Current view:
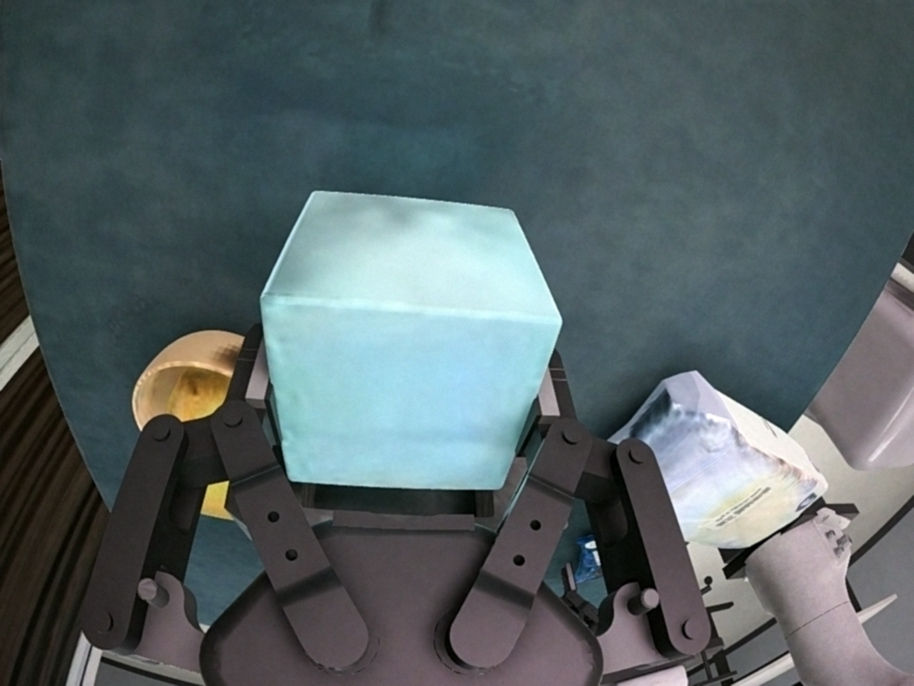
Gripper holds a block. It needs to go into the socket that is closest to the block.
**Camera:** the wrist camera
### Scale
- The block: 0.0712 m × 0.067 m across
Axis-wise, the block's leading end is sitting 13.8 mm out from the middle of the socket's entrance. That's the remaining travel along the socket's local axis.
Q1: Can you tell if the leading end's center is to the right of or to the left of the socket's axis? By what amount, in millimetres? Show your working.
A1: Leading end at [396, 414], socket at [400, 433]
Gap along the axis ≈ 13.8 mm
Pushed straight in, it lands at [394, 431]
Its miss has a component of 6.2 px to the left
Scale that way ≈ 2.52 px/mm
Offset = 6.2 / 2.52 = 2.5 mm
Answer: 2.5 mm left

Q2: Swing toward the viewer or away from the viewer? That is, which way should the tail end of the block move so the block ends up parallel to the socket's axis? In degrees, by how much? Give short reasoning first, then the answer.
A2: If it were straight, the block would be seen about 31° from end-on
It's seen about 43° from end-on
Its tail end leans 43 - 31 = 12° away from the viewer, so its leading end points toward the viewer
Answer: 12° toward

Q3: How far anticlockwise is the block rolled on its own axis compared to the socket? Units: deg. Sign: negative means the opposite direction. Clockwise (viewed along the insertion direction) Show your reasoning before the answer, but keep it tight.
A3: Across its leading end, its midline runs from [302, 408] to [489, 418]
Matched to the socket, that would run from [302, 406] to [489, 419]
So it's rolled about 1° anticlockwise
Answer: 1

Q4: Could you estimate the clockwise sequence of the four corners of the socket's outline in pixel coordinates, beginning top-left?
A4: [322, 359], [484, 371], [494, 517], [299, 507]

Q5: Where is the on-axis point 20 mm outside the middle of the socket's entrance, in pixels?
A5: [403, 407]

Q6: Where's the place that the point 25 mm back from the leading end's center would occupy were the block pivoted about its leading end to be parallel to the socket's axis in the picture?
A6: [400, 375]
